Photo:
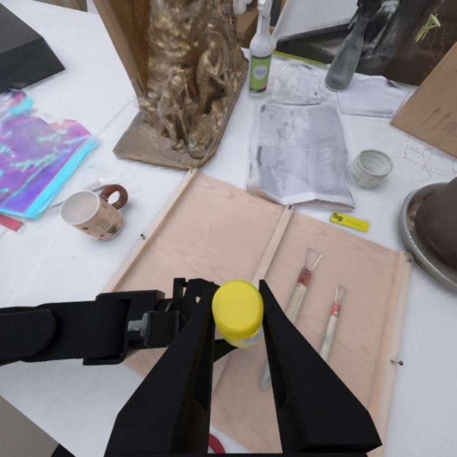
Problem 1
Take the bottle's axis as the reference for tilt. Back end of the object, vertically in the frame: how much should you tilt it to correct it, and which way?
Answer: 18°, down

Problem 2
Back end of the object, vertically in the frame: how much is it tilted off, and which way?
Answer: 18°, up

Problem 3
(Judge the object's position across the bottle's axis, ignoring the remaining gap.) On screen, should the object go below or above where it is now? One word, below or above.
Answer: below

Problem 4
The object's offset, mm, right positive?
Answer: -8 mm

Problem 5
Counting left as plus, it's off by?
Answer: 8 mm
